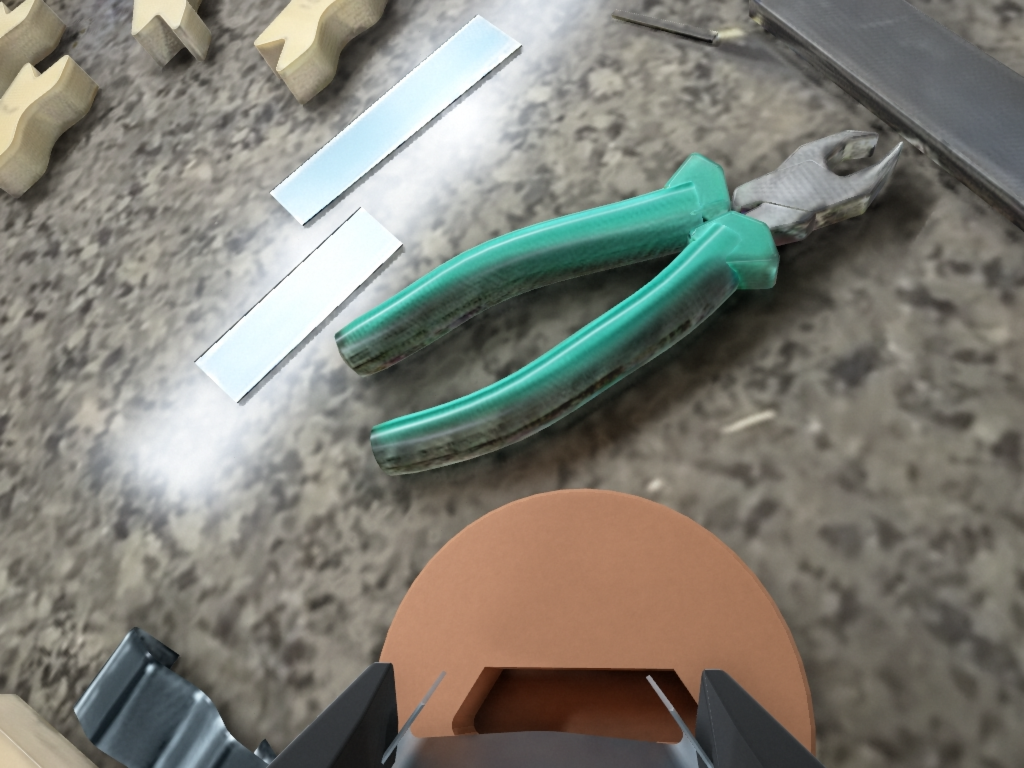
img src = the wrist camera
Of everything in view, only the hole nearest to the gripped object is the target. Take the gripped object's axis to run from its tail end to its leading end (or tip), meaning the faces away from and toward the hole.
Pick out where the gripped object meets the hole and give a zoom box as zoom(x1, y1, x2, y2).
zoom(350, 178, 940, 768)
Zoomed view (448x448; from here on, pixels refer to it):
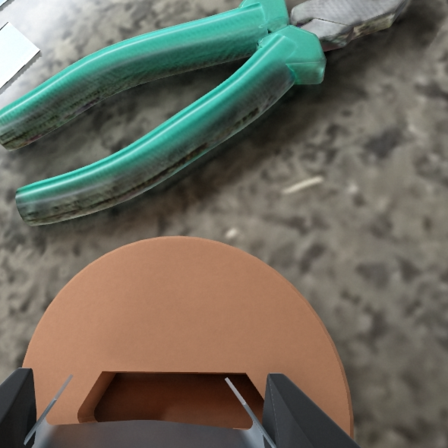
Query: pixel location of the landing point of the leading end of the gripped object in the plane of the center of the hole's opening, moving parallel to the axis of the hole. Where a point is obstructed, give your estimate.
(160, 401)
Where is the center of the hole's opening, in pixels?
(172, 400)
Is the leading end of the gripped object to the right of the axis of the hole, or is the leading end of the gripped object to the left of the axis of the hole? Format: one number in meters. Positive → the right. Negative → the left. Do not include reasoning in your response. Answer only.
-0.0028
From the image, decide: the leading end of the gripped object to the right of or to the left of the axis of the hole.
left
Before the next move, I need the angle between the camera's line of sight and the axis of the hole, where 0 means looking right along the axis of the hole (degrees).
9.5°
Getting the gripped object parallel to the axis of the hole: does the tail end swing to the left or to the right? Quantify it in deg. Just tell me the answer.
left, 11.4°
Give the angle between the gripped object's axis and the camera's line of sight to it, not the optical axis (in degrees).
12.8°
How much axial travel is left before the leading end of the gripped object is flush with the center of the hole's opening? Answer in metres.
Unclear when looking along the axis: about 0.0080 to 0.0240 m. A side view would settle it.
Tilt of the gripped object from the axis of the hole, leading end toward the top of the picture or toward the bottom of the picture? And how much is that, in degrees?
up, 11.7°
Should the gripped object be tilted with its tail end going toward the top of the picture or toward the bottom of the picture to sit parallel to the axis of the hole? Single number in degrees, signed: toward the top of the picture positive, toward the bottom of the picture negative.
11.7
